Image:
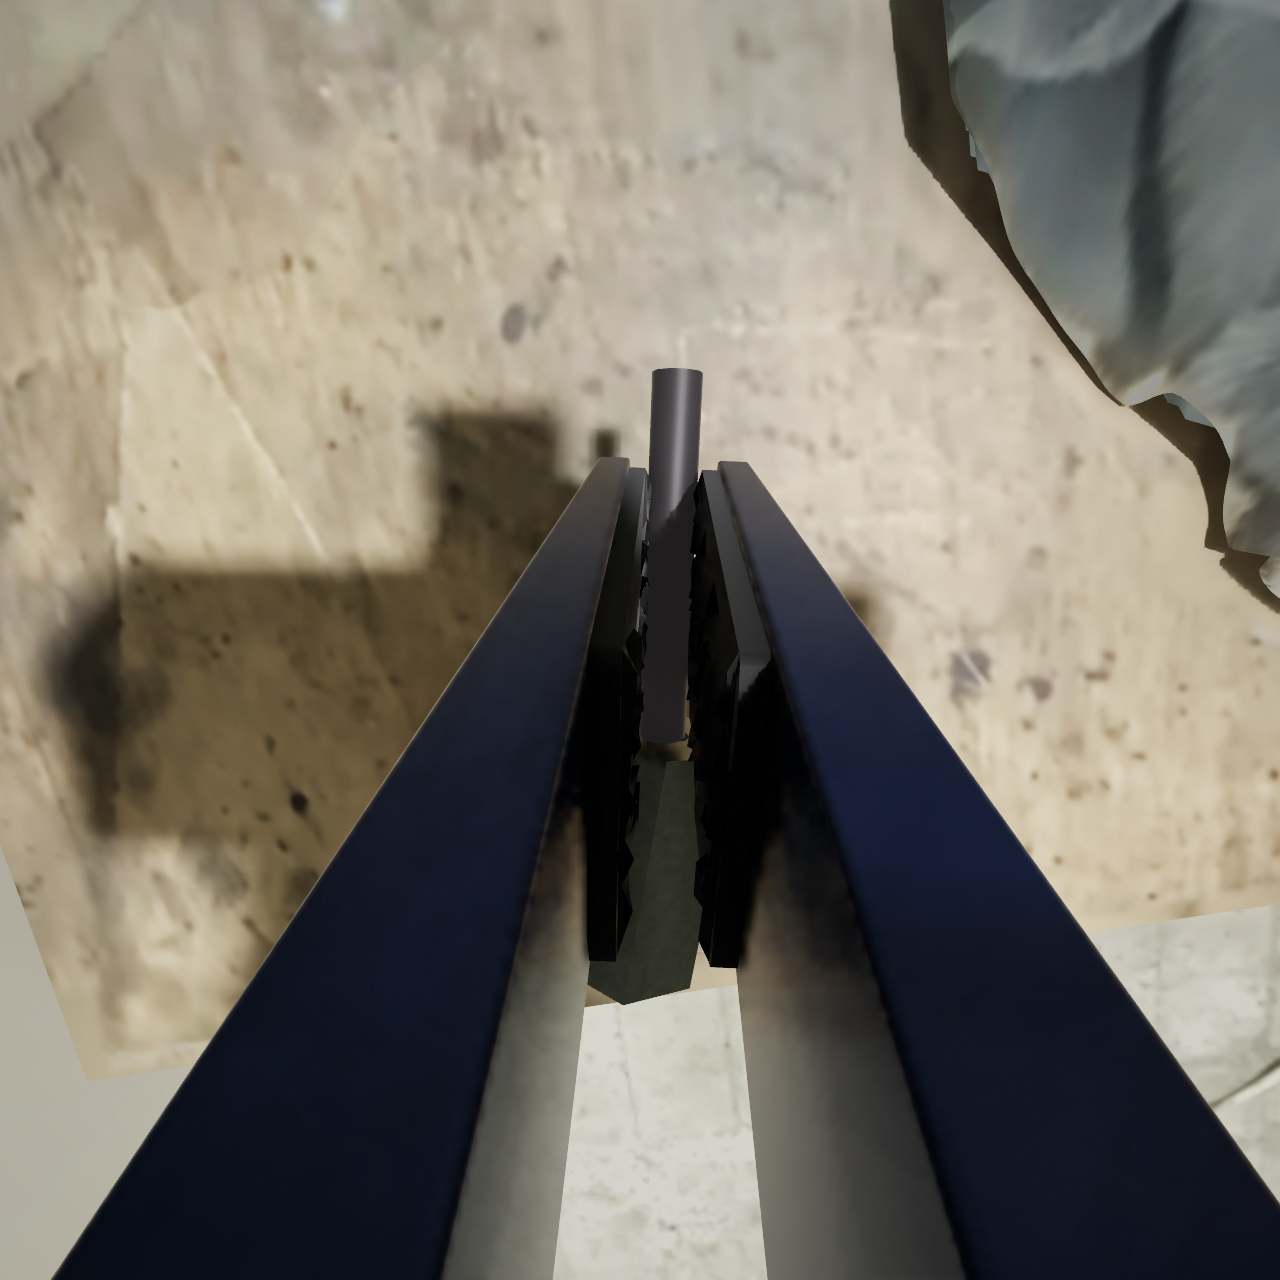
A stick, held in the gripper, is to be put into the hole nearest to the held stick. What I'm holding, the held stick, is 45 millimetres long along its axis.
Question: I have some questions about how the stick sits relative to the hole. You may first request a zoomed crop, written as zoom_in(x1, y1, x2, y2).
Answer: zoom_in(480, 460, 860, 840)
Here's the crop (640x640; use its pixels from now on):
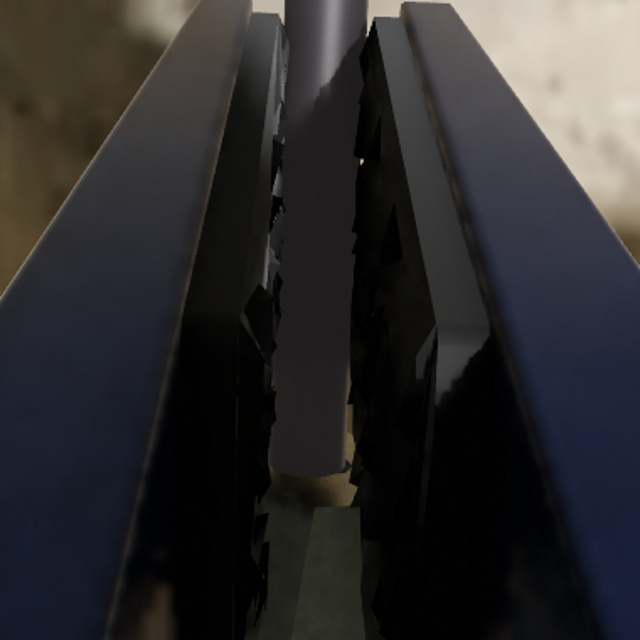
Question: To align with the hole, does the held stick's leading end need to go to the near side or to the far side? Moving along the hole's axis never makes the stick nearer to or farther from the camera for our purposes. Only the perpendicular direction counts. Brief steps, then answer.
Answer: Leading end at (306, 464), hole at (312, 459)
Gap along the axis ≈ 1.1 mm
Pushed straight in, it lands at (304, 477)
Its miss has a component of 19.2 px to the near side
Scale that way ≈ 4.23 px/mm
Offset = 19.2 / 4.23 = 4.5 mm
Final answer: Far side
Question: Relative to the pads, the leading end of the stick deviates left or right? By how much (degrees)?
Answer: 0 degrees
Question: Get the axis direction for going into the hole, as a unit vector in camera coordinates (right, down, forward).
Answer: [-0.16, 0.96, 0.21]
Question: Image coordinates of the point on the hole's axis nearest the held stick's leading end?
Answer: (314, 446)
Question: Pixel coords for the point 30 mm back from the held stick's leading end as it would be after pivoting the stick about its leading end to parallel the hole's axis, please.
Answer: (375, 76)
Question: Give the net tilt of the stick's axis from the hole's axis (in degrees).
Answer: 7 degrees
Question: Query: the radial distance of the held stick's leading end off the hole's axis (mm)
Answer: 4.6 mm
